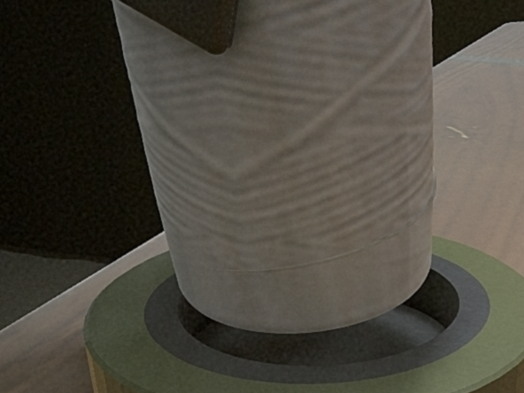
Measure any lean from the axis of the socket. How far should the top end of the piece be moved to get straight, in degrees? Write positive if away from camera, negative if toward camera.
+4°
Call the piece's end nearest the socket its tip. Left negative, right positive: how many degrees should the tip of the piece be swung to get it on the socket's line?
-3°
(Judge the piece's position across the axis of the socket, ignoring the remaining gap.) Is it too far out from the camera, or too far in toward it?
Too far out from the camera, 1.3 mm.
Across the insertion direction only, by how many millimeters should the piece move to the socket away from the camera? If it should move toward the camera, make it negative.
-1.3 mm
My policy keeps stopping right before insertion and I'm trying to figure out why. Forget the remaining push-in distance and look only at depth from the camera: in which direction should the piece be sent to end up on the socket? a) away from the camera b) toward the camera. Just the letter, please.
b
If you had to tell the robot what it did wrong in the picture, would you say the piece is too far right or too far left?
I'd say it's too far left.
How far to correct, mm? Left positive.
-2.4 mm
